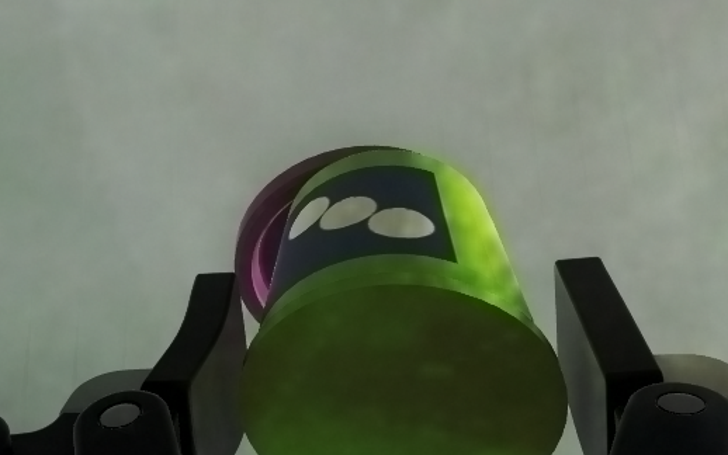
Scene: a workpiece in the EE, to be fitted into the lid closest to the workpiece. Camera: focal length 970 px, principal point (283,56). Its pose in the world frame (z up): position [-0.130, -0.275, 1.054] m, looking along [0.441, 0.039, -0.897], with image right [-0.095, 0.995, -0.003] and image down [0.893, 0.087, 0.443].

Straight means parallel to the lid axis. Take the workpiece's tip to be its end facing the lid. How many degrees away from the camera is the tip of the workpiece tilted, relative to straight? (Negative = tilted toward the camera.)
2°

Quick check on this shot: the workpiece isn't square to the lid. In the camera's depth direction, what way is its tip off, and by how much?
Away from the camera, 2°

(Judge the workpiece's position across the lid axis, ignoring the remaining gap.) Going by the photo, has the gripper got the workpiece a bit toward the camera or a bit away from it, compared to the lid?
A bit toward the camera, 10.5 mm.

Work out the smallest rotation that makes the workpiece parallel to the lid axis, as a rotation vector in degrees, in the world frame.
[-5, 1, 0]

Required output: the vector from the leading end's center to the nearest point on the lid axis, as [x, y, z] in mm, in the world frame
[11.5, -2.9, 0.0]

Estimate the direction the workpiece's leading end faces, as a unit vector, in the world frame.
[0.02, 0.09, -1.00]

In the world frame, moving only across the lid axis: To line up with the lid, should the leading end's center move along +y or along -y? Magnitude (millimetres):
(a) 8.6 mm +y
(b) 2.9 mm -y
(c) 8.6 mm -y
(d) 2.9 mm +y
b
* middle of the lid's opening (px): (363,267)
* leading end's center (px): (387,227)
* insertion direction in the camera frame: [0.00, -0.44, 0.90]
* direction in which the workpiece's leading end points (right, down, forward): [0.09, -0.42, 0.90]
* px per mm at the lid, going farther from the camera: 4.1
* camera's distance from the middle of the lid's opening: 19.5 cm
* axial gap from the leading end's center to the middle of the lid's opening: 2.3 mm
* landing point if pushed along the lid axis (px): (386,220)
